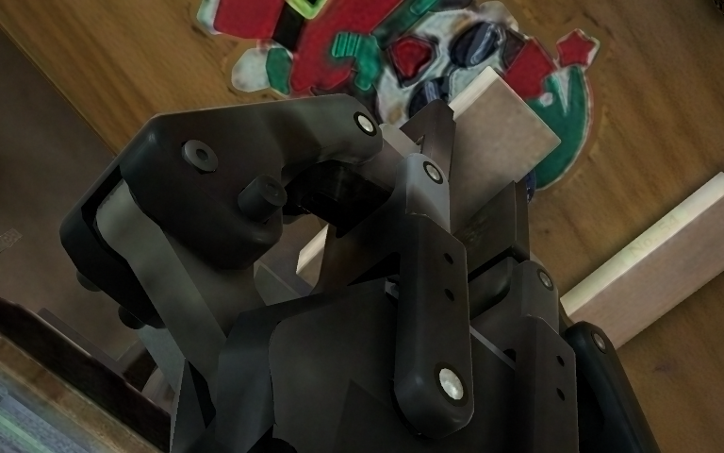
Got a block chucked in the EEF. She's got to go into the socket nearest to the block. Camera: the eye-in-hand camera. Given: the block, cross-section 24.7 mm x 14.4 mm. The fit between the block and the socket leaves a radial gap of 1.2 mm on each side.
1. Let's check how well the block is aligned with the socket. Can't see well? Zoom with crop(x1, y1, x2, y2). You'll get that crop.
crop(150, 63, 540, 453)
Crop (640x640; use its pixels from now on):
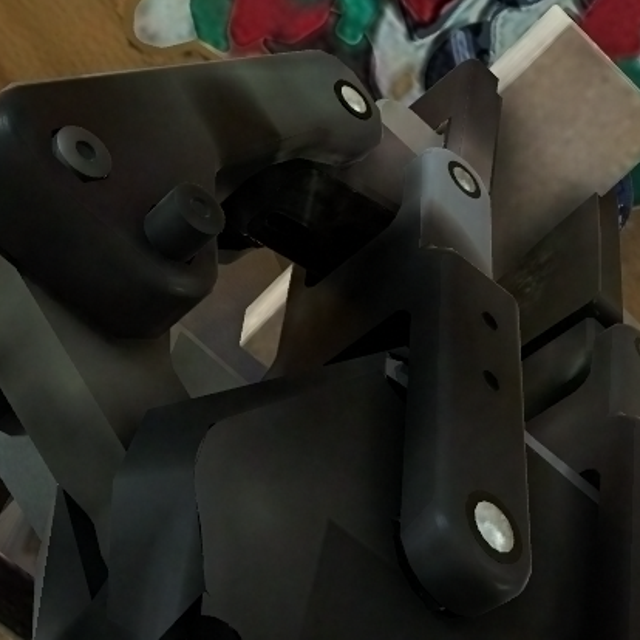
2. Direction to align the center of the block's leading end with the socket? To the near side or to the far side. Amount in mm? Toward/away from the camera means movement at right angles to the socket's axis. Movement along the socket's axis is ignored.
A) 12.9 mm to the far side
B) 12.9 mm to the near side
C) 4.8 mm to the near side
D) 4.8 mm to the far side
C
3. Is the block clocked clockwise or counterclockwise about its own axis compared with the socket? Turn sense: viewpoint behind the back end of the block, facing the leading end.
counterclockwise
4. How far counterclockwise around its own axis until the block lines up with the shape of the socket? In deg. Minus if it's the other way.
-3
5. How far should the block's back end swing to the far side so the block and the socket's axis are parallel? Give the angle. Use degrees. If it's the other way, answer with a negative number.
-1
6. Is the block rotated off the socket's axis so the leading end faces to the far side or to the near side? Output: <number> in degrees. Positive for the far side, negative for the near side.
-1
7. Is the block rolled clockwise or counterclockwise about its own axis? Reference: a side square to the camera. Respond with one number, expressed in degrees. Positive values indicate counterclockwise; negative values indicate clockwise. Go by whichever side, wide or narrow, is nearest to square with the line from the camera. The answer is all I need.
18
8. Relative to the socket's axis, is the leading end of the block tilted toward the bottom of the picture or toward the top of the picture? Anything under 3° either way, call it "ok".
ok
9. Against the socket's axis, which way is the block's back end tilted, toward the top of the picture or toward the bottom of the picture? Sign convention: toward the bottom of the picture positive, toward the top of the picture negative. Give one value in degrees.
-1
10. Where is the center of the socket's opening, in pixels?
[229, 401]
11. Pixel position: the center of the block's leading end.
[293, 370]
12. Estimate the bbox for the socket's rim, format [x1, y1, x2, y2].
[162, 330, 290, 475]
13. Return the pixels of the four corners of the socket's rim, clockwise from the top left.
[180, 330], [290, 425], [281, 475], [162, 374]
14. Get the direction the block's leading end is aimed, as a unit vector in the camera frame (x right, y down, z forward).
[-0.69, 0.67, 0.28]
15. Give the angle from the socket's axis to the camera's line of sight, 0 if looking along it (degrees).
64
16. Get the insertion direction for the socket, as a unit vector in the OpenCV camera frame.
[-0.70, 0.65, 0.30]
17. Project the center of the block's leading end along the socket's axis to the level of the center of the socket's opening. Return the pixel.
[252, 408]
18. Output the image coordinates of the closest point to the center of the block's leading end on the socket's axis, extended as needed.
[271, 362]
